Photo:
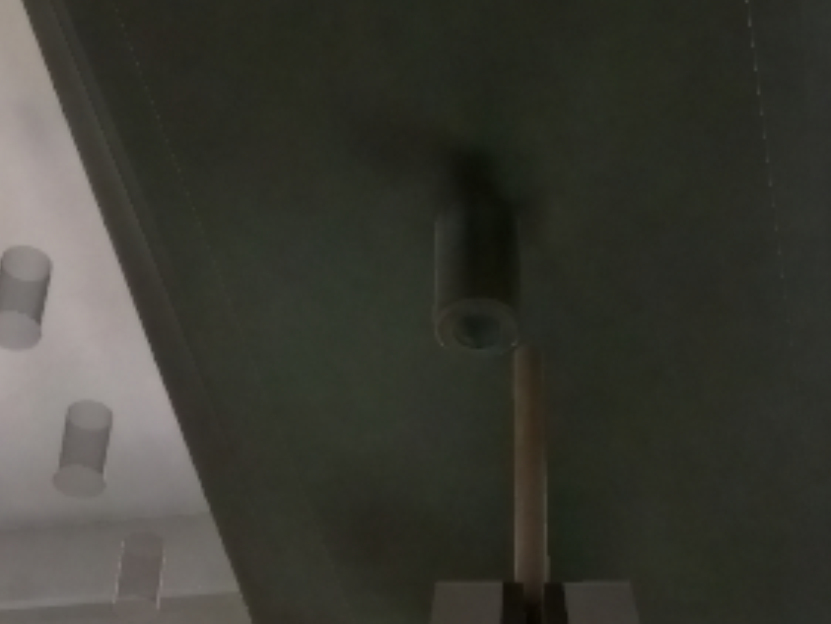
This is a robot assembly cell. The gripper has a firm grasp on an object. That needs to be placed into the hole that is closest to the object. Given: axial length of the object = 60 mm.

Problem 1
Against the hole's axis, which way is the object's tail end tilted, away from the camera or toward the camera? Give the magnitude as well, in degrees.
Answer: toward, 7 degrees
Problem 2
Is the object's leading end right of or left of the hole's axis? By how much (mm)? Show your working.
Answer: Leading end at (528, 353), hole at (478, 331)
Gap along the axis ≈ 6.8 mm
Pushed straight in, it lands at (526, 296)
Its miss has a component of 49.3 px right
Scale that way ≈ 11.16 px/mm
Offset = 49.3 / 11.16 = 4.4 mm
Final answer: right, 4.4 mm
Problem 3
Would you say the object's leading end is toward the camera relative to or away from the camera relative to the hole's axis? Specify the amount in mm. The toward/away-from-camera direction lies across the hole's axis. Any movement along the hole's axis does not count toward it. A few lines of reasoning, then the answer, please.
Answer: Leading end at (528, 353), hole at (478, 331)
Gap along the axis ≈ 6.8 mm
Pushed straight in, it lands at (526, 296)
Its miss has a component of 34.2 px toward the camera
Scale that way ≈ 7.71 px/mm
Offset = 34.2 / 7.71 = 4.4 mm
Final answer: toward, 4.4 mm
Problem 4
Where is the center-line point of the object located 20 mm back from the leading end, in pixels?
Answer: (530, 517)
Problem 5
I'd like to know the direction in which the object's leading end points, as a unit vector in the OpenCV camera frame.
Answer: [0.00, -0.66, 0.75]
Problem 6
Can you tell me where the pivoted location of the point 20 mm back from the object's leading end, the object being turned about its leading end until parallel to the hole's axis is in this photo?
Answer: (532, 537)
